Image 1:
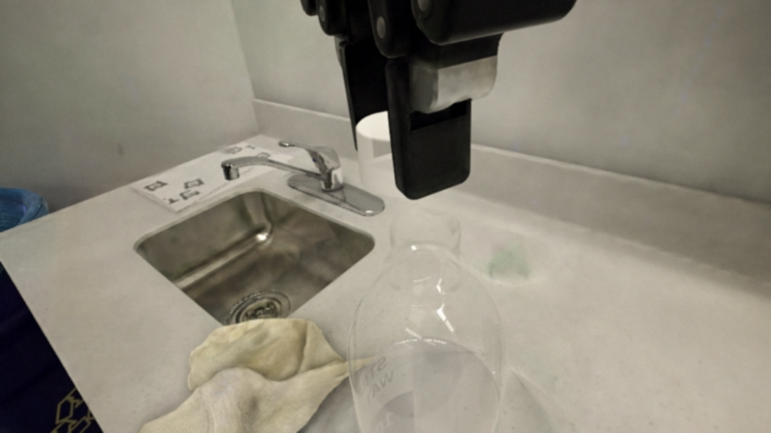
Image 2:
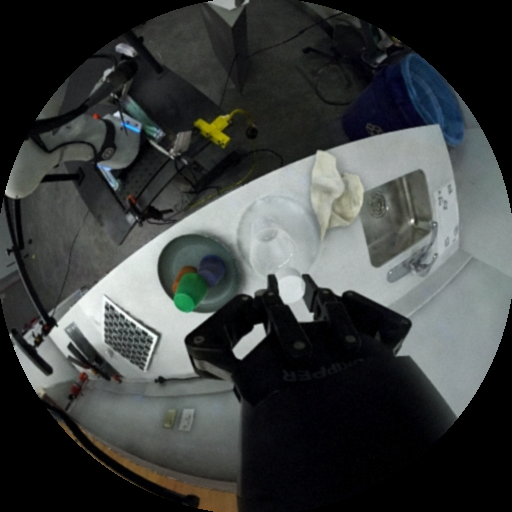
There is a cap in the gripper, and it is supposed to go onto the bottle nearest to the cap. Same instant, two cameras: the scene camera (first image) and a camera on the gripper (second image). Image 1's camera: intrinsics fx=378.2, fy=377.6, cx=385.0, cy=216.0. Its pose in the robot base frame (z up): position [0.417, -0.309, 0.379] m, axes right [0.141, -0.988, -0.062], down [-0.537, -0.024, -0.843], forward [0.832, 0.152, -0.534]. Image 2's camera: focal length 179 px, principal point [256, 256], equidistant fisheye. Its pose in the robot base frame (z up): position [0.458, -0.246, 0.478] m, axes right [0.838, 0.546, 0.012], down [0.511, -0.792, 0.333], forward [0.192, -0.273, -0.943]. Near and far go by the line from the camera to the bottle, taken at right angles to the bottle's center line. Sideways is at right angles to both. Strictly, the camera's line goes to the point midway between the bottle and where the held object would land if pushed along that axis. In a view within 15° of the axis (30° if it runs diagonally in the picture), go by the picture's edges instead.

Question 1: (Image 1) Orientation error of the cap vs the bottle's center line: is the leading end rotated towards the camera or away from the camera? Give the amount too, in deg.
0°
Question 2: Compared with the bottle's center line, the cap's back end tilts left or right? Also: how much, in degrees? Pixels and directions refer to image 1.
Right, 1°
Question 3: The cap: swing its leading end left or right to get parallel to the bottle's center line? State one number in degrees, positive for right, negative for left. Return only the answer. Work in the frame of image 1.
1
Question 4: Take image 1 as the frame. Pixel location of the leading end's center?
[404, 175]
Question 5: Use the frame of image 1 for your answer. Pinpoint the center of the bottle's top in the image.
[425, 264]
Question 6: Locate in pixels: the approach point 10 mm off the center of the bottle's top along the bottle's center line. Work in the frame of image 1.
[425, 243]
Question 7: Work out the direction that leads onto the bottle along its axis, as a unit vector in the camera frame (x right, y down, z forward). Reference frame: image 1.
[0.06, 0.84, 0.53]
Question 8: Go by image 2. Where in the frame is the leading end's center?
[287, 280]
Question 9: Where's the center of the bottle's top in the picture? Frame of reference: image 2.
[279, 270]
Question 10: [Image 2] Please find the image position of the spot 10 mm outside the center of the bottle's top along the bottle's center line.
[280, 274]
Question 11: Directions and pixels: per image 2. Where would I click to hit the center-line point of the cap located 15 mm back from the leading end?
[289, 288]
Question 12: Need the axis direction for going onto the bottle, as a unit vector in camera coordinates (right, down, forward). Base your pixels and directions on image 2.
[-0.01, -0.33, 0.94]
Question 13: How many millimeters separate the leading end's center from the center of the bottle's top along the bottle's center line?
38.4 mm
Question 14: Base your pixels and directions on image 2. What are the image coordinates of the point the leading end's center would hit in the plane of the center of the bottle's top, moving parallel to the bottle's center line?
[281, 266]
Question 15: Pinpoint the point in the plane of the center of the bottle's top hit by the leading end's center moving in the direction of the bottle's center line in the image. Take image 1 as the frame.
[408, 265]
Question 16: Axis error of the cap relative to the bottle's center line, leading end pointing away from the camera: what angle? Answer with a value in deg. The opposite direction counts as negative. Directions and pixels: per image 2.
-1
